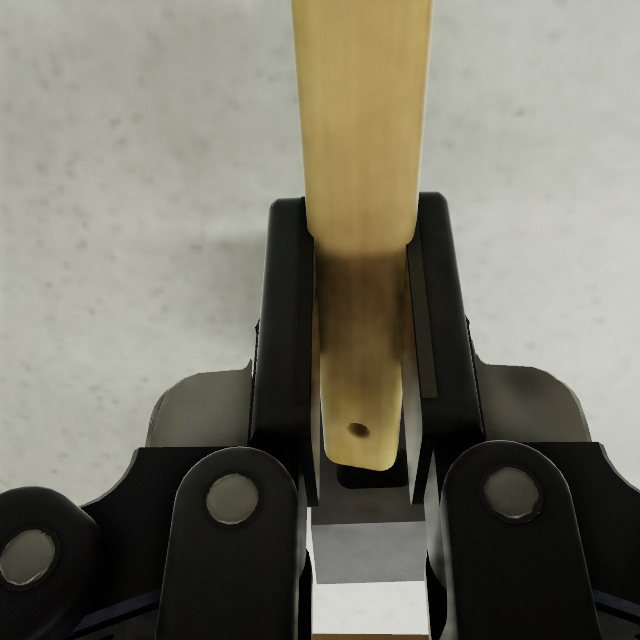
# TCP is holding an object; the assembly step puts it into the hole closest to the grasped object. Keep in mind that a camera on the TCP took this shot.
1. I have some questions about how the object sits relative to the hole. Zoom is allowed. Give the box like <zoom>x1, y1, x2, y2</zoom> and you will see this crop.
<zoom>240, 240, 550, 550</zoom>
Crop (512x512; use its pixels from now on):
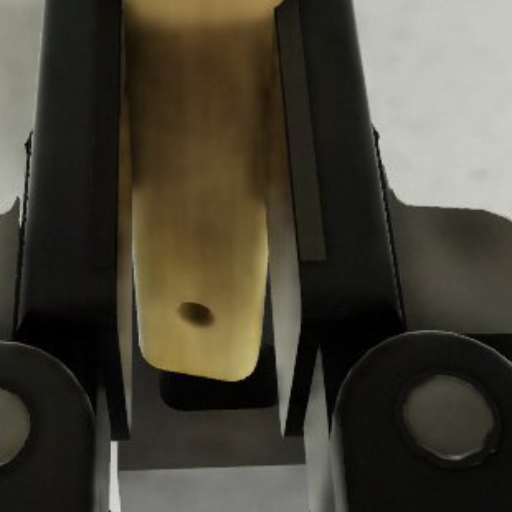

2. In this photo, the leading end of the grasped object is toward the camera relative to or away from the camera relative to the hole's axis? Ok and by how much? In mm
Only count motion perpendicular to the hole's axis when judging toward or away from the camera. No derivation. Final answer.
toward, 0.4 mm

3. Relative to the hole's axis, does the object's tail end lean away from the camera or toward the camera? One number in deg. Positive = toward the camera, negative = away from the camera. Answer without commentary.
0

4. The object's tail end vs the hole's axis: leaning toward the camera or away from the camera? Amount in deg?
0 deg

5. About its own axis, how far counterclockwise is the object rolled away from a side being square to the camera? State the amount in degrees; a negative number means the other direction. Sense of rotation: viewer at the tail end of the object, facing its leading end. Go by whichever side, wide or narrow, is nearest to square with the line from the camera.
-10

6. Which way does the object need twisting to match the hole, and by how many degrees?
Counterclockwise, 14°

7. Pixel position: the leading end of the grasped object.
(200, 354)

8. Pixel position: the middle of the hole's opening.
(221, 375)

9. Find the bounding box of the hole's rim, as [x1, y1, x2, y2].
[158, 341, 285, 411]

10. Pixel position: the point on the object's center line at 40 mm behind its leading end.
(201, 94)

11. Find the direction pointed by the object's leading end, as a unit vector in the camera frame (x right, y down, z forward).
[0.04, 0.71, 0.70]

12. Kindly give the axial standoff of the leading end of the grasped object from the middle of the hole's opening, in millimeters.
4.7 mm

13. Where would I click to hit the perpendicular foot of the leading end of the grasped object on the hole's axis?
(222, 352)

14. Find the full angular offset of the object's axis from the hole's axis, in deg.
0 deg
